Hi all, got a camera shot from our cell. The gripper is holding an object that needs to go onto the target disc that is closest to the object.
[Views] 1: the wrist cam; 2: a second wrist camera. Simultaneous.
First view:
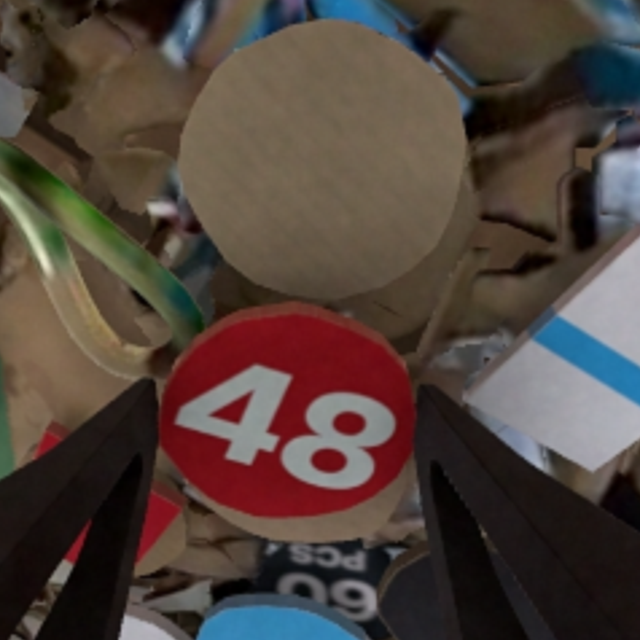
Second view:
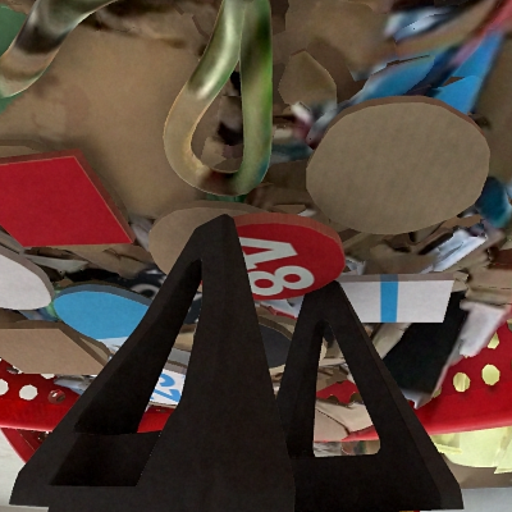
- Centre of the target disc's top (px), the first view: (288, 461)
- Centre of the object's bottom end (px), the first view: (285, 414)
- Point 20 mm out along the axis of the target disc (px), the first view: (273, 532)
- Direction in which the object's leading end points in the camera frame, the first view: [0.03, -0.44, 0.90]
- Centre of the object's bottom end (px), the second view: (265, 257)
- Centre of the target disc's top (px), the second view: (225, 259)
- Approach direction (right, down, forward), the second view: [0.09, -0.75, 0.65]
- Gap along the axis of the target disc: 8 mm
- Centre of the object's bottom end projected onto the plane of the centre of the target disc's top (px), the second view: (268, 240)
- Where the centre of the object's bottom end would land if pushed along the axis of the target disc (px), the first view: (290, 391)
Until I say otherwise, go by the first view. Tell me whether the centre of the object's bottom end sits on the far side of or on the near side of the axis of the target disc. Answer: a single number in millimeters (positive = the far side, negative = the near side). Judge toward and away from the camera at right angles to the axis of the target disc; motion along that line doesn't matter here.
-22
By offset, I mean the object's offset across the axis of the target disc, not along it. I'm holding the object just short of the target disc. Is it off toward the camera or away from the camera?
It's off toward the camera.
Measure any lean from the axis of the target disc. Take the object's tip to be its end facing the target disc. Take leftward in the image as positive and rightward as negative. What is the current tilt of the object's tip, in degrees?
9°
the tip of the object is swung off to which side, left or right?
left
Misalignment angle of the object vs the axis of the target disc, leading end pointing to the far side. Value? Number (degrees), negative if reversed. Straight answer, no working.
2
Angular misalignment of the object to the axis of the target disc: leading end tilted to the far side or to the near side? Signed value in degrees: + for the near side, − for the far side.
-2
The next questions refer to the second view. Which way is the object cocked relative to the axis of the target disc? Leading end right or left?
Left
